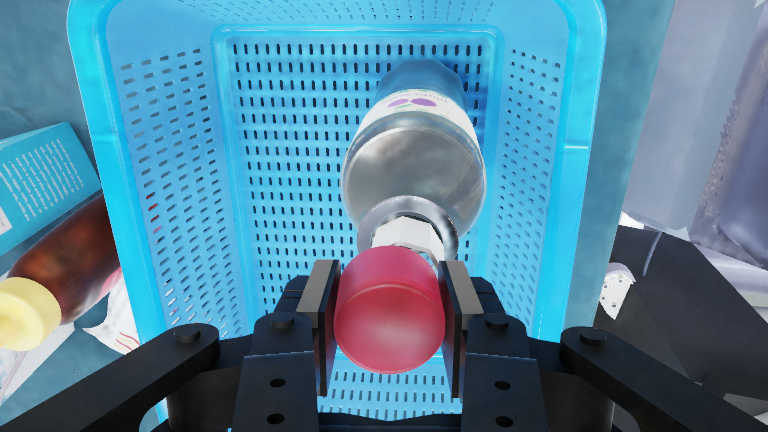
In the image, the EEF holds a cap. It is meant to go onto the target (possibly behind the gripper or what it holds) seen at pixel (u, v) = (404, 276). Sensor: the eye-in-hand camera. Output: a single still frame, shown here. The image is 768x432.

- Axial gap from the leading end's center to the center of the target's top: 4.4 mm
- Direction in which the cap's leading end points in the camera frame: [-0.01, -0.37, 0.93]
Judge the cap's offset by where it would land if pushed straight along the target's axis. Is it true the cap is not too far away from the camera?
No
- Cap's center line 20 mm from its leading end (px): (389, 328)
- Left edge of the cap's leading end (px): (338, 287)
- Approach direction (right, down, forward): [0.08, -0.41, 0.91]
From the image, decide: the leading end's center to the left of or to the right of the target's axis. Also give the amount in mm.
Left, 4.1 mm
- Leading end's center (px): (388, 290)
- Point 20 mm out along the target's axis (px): (400, 315)
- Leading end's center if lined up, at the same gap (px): (403, 284)
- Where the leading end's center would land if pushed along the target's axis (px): (389, 283)
